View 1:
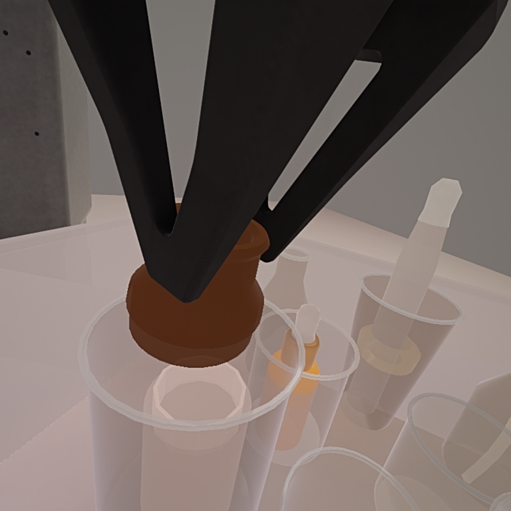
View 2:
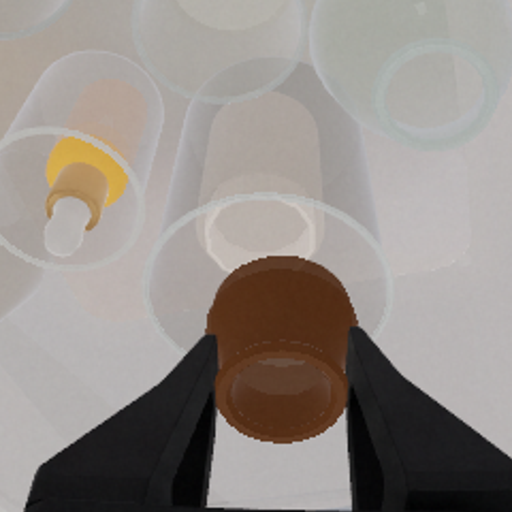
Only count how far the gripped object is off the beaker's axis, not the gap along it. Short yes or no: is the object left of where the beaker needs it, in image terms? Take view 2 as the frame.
No
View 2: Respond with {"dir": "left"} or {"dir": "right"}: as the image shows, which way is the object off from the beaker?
{"dir": "right"}
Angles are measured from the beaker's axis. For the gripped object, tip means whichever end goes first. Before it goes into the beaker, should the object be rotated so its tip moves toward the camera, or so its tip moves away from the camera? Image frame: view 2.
It should be rotated so its tip moves toward the camera.
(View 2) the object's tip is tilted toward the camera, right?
no
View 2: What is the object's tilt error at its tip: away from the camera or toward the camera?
The tip is off by 6° away from the camera.
